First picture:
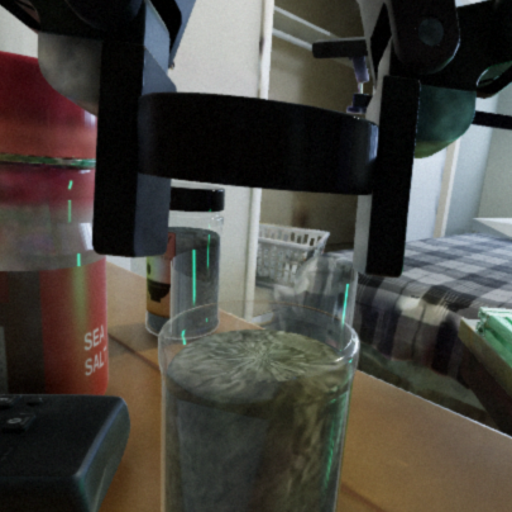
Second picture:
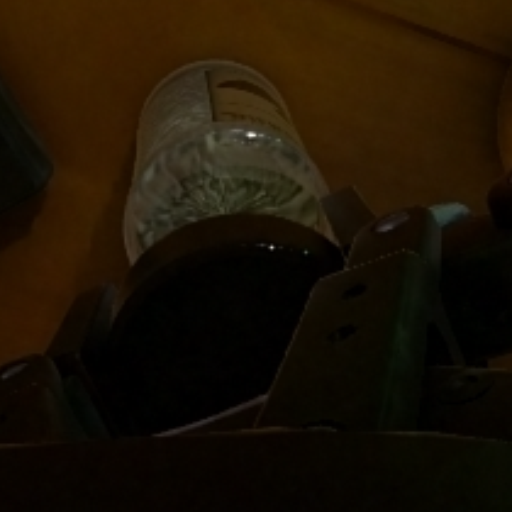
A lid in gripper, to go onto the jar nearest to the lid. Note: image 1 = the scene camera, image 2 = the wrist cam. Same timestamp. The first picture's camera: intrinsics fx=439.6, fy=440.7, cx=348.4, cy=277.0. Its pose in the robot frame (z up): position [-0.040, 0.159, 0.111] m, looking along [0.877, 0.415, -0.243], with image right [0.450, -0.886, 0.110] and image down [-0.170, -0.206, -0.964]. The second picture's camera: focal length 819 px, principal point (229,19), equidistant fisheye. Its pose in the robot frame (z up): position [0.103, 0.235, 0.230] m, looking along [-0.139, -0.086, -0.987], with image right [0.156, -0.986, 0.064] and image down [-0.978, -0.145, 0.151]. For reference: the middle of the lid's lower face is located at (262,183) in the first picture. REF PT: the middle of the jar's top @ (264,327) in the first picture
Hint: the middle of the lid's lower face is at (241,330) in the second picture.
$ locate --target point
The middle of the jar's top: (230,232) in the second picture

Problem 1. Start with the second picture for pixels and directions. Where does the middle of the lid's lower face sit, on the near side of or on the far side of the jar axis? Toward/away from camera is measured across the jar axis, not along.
far side

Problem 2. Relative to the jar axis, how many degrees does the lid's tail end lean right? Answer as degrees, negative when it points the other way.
-1

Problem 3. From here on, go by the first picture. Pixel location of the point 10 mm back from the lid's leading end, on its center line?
(264,130)

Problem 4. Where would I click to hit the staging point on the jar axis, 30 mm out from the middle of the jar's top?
(273,193)

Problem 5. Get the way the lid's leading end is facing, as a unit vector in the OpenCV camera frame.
[-0.10, 0.97, 0.23]

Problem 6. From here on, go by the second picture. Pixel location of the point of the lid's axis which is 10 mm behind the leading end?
(245,360)

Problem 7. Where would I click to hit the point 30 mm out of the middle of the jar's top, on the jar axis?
(241,301)

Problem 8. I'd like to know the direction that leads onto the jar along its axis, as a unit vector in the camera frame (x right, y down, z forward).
[-0.06, -0.15, 0.99]

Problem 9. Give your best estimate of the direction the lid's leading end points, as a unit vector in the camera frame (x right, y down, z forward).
[-0.05, -0.14, 0.99]

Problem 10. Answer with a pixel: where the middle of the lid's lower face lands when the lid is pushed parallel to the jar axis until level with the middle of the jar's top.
(229,253)

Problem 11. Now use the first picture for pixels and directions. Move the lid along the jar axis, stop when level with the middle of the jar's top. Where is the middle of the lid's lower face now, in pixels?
(253,333)
